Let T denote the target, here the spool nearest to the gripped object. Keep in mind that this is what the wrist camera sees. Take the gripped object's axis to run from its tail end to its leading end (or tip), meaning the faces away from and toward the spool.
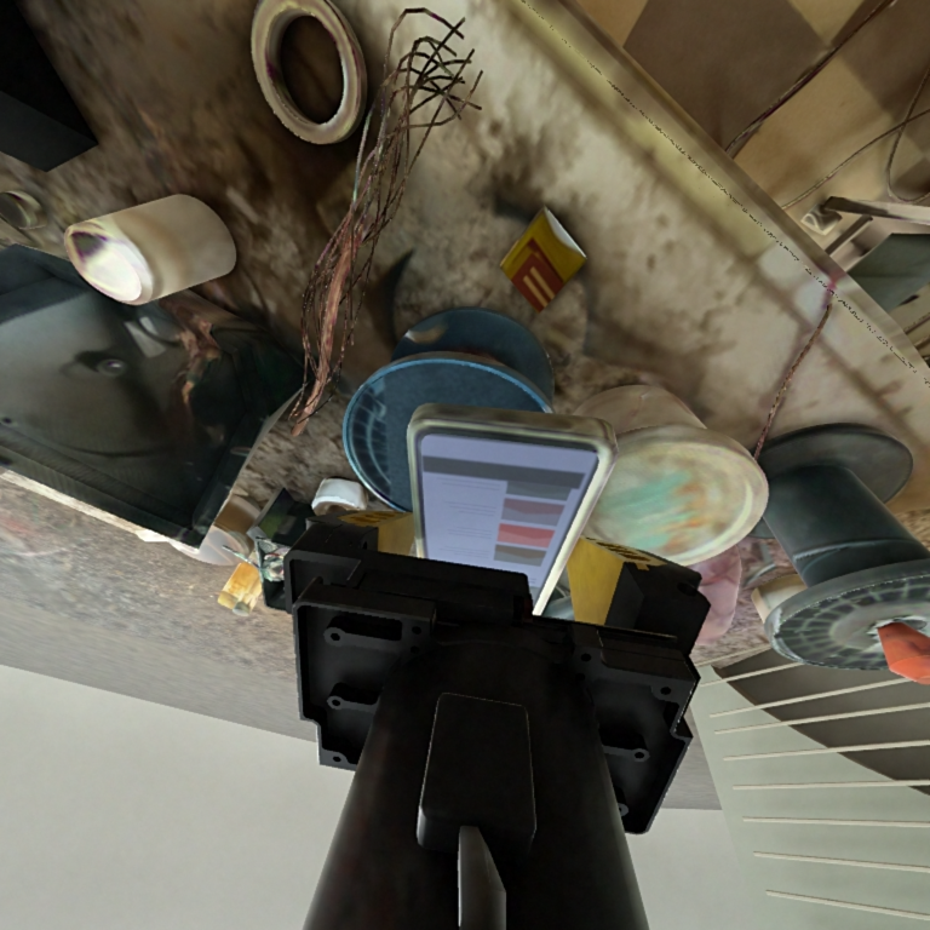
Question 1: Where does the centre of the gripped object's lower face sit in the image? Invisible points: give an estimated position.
(490, 532)
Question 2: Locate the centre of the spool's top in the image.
(451, 457)
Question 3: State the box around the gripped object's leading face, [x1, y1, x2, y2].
[404, 396, 621, 603]
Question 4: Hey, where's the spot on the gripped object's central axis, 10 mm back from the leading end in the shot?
(489, 548)
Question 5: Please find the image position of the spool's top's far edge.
(445, 521)
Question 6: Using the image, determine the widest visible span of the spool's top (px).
211 px
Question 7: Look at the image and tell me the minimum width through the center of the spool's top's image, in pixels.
157 px
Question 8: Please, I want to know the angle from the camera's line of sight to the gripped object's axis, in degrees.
58°
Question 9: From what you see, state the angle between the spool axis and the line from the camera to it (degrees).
43°
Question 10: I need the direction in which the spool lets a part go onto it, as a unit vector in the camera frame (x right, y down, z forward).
[0.12, -0.68, 0.73]
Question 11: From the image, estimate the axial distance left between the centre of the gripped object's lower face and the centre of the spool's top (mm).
40.4 mm
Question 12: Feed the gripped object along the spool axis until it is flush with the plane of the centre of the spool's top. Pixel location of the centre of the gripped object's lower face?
(494, 480)
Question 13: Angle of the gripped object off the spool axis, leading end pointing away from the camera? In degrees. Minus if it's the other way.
-4
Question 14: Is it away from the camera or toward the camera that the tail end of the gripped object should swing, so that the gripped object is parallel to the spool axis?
toward
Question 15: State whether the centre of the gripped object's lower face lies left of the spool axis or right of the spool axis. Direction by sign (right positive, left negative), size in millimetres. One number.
28.8
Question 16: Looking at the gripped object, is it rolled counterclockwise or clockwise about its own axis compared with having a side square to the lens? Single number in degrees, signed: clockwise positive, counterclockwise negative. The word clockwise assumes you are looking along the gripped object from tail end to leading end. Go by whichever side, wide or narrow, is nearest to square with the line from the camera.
2
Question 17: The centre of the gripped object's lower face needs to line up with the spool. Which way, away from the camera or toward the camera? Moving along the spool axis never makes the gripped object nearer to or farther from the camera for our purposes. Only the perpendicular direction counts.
toward
